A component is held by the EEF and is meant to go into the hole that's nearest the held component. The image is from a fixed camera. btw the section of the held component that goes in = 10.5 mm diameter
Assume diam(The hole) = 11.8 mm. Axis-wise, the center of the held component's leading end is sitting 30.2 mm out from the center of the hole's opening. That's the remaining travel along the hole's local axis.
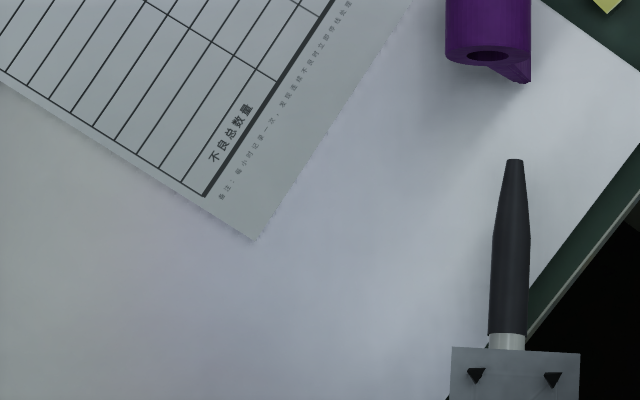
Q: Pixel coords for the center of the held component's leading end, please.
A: (515, 159)
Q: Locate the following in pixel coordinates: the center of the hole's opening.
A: (487, 56)
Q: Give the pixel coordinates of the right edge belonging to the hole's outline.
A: (509, 56)
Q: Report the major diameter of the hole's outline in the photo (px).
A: 42
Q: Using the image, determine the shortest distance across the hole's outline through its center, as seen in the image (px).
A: 10
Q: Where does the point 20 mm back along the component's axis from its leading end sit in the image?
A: (511, 230)
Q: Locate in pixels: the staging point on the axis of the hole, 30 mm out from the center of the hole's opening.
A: (486, 161)
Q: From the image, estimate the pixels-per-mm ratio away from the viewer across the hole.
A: 0.9
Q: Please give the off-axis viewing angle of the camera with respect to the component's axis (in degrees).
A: 76
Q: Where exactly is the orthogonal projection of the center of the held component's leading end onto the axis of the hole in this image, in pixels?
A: (486, 161)
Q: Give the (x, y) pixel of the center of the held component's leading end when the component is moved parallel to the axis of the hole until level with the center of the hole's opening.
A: (515, 53)
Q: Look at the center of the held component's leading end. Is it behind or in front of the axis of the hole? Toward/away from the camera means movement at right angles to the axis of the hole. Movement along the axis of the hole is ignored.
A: In front
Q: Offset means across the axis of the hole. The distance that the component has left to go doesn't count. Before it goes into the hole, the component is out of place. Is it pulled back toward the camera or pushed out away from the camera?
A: Pulled back
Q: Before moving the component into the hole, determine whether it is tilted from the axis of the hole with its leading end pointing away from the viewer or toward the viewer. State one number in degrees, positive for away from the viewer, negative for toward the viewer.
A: 3
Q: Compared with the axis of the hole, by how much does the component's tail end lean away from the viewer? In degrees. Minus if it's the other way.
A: -3
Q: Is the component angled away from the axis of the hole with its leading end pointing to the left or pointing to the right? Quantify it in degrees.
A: 2° right
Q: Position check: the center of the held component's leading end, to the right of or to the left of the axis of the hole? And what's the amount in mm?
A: 7.8 mm right
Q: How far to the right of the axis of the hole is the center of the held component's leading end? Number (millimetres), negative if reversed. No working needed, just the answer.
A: 7.8
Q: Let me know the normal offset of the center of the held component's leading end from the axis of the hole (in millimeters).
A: 8.5
